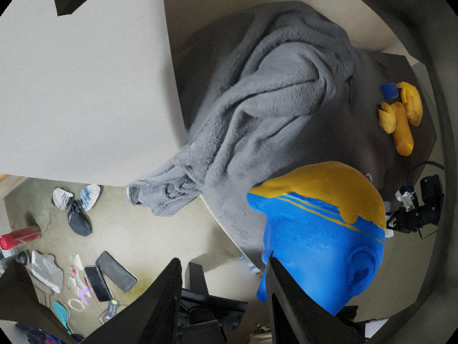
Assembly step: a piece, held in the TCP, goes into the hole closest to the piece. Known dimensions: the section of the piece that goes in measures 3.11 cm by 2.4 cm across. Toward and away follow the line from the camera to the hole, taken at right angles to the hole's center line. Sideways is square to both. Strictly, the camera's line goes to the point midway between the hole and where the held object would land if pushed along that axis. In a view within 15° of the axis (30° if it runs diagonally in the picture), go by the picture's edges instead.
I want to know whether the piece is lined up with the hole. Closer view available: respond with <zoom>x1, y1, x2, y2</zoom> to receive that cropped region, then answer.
<zoom>330, 170, 430, 270</zoom>
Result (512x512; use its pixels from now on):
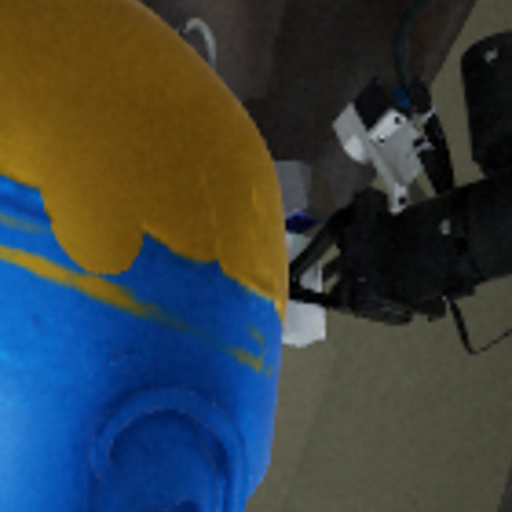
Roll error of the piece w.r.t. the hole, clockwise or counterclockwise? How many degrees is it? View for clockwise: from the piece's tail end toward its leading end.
Can't tell exactly from this view: somewhere between 20° clockwise and 19° counterclockwise. A closer look or another angle would help.
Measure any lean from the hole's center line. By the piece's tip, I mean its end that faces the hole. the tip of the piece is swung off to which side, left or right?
right
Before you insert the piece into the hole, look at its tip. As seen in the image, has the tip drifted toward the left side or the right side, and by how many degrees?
The right side, 8 degrees
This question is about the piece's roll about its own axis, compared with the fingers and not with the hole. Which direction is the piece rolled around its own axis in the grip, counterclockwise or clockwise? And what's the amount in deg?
Hard to tell from this view: probably between 1° counterclockwise and 40° counterclockwise. A closer look or another angle would help.
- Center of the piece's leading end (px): (291, 242)
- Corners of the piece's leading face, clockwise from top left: (265, 244), (289, 231), (317, 240), (293, 252)
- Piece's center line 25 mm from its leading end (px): (293, 278)
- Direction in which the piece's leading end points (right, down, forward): [0.28, -0.82, 0.50]
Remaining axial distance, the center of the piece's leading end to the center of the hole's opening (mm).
Unclear at this size: probably 3 to 77 mm. A closer look would help.
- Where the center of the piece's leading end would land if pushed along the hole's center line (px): (287, 225)
